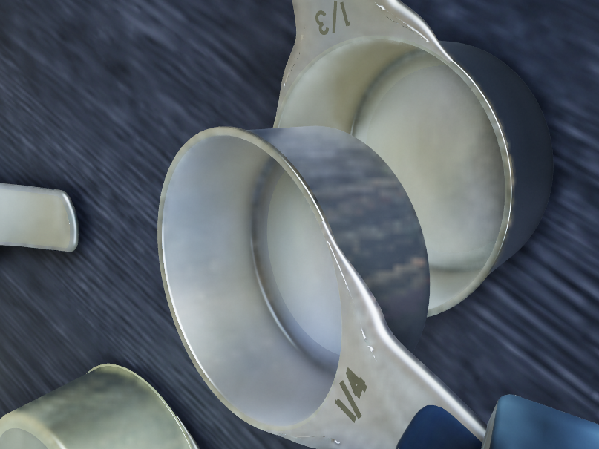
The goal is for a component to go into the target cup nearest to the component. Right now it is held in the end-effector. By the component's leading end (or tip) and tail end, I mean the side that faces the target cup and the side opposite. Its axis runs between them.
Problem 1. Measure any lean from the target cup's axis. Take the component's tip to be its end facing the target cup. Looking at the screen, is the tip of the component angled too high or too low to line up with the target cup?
Too low
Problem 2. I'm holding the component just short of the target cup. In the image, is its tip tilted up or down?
Down
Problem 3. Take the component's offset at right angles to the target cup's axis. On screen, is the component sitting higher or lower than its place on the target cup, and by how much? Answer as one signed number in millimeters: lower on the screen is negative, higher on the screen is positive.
-12.3 mm
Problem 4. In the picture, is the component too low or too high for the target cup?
It's too low in the picture.
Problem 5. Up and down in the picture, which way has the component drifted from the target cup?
Down
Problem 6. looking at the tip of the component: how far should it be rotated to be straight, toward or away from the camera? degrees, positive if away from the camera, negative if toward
+9.1°
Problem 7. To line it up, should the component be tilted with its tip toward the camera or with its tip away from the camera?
Tilt it 9.1° with its tip away from the camera.
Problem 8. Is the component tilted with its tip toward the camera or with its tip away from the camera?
It's tilted 9.1° with its tip toward the camera.
